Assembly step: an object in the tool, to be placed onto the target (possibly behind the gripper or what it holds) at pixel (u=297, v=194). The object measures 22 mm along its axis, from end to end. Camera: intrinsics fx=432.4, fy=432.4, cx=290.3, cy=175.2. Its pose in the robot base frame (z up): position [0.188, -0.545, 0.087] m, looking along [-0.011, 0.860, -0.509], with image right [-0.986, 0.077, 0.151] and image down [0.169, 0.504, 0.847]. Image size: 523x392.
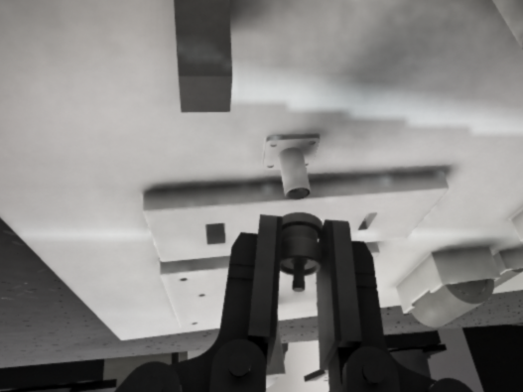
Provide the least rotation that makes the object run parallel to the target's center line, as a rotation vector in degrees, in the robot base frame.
[-7, -10, 0]
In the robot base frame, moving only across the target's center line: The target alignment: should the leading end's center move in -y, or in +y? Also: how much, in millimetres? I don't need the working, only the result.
-y, 6.9 mm
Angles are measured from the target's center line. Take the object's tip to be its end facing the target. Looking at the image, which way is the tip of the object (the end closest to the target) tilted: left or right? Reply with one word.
right
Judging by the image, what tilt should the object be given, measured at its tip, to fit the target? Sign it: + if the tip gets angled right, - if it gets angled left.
-9°
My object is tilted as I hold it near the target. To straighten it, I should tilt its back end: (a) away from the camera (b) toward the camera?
a
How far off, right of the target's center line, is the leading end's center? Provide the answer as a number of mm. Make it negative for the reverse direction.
-1.1
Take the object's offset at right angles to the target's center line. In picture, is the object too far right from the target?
No
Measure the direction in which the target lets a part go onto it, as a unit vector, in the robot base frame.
[0.00, 0.00, -1.00]
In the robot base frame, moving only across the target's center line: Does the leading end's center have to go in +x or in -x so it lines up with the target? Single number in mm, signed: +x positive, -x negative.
-1.0
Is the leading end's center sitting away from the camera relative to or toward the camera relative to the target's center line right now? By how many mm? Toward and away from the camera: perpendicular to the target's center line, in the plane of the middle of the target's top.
away, 6.8 mm
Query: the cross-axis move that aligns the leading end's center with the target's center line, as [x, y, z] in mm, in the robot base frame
[-1.0, -6.9, 0.0]
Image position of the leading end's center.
(299, 224)
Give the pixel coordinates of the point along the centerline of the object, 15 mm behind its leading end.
(298, 267)
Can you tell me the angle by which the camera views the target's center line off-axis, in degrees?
62°
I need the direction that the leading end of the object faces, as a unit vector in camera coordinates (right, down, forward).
[0.03, -0.79, 0.61]
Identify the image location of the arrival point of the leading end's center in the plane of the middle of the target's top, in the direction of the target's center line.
(296, 204)
